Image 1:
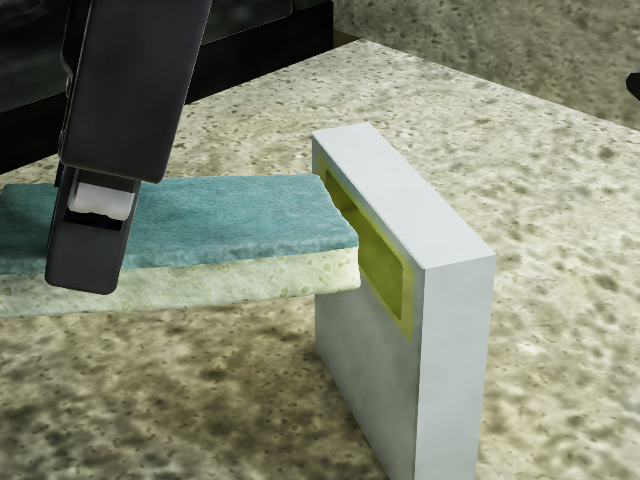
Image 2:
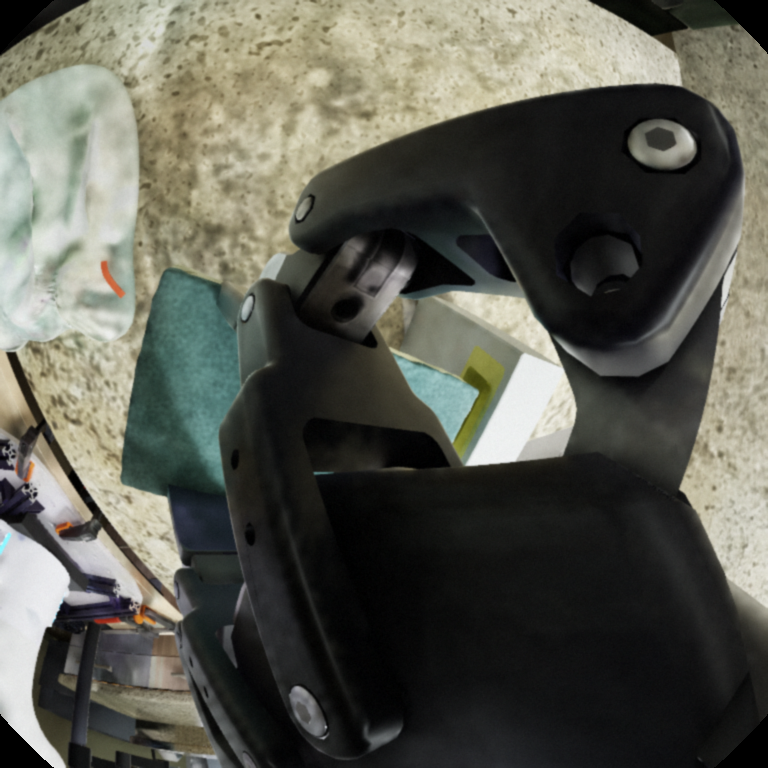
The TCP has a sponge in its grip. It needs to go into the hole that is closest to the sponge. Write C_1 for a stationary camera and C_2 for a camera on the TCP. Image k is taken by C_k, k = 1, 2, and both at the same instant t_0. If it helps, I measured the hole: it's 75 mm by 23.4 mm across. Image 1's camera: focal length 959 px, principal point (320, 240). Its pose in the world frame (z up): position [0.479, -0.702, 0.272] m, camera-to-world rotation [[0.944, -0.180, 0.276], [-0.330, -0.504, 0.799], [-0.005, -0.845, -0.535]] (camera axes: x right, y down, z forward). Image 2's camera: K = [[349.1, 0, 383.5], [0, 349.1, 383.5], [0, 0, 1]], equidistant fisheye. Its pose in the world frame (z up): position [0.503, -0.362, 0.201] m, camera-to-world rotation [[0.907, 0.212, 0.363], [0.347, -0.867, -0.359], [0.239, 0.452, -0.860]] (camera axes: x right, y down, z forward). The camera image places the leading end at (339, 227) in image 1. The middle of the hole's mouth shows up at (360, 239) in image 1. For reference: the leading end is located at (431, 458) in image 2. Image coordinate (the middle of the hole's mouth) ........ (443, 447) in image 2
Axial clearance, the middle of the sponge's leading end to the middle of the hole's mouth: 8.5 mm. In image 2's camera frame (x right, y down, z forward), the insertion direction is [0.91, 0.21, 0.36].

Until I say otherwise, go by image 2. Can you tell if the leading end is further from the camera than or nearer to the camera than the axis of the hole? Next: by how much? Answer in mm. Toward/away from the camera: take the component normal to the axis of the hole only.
5.6 mm nearer

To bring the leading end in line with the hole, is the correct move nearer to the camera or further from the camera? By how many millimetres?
5.6 mm further

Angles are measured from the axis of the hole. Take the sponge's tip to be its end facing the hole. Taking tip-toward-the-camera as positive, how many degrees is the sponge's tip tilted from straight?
-7.2 degrees

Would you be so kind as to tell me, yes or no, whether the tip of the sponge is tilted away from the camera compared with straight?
Yes

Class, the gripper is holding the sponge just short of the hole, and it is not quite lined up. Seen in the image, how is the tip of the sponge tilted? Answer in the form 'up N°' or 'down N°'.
down 4.5°

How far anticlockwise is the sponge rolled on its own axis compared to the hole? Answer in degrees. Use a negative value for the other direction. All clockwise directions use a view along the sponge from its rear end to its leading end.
9.9

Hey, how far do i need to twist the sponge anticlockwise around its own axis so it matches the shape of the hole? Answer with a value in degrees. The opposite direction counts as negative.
-9.9
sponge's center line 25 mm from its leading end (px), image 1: (268, 231)
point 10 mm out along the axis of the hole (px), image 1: (334, 244)
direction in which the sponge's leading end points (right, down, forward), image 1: [0.98, -0.06, 0.20]
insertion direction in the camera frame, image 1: [0.94, -0.18, 0.28]
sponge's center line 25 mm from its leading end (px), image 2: (381, 446)
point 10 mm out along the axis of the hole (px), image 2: (424, 445)
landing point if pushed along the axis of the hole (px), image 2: (448, 460)
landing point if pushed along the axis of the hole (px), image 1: (362, 223)

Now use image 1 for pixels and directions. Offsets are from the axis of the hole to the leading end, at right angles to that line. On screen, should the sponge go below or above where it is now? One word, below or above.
below

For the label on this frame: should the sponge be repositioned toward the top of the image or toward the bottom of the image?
Bottom
